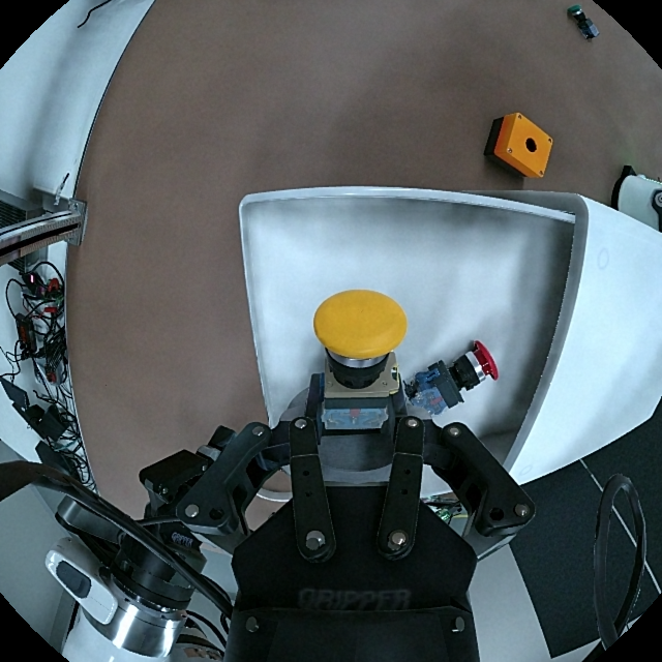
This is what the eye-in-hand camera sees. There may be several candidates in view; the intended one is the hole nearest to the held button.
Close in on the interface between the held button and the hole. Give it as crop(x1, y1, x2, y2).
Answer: crop(260, 220, 500, 460)
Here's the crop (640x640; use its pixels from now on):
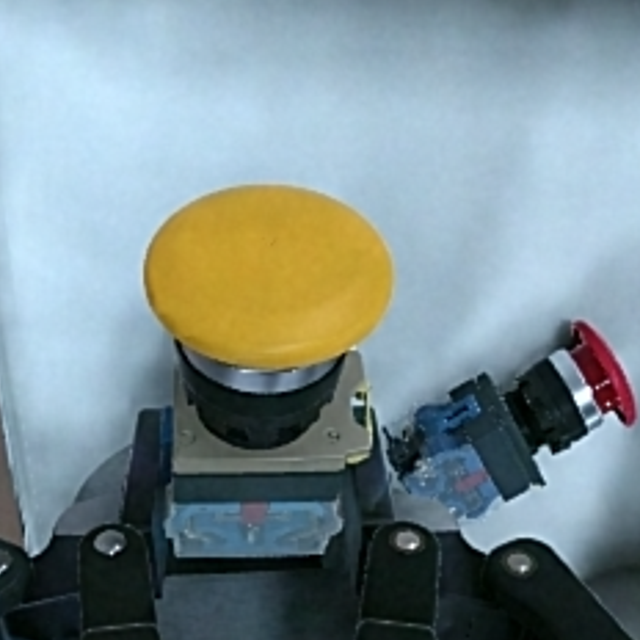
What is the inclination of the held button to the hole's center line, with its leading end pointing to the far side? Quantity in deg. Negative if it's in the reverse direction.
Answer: 18
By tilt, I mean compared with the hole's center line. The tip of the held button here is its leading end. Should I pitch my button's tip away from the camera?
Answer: No.
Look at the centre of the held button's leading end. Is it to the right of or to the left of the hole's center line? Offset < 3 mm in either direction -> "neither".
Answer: neither
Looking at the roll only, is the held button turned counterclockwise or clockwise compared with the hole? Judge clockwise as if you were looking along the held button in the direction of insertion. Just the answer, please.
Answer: Clockwise
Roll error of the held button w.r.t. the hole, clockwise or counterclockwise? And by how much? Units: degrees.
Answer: Clockwise, 4 degrees
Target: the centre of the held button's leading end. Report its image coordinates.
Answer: (247, 506)
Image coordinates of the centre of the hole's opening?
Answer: (247, 522)
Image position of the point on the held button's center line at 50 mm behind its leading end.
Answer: (258, 368)
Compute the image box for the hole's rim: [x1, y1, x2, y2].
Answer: [158, 474, 346, 575]
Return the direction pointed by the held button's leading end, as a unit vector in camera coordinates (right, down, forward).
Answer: [0.02, 0.71, 0.71]
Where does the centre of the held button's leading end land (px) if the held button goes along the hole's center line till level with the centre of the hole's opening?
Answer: (246, 521)
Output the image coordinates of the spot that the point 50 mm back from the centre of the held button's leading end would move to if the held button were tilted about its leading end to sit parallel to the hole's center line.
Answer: (259, 315)
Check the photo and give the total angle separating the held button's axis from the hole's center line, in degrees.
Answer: 18 degrees
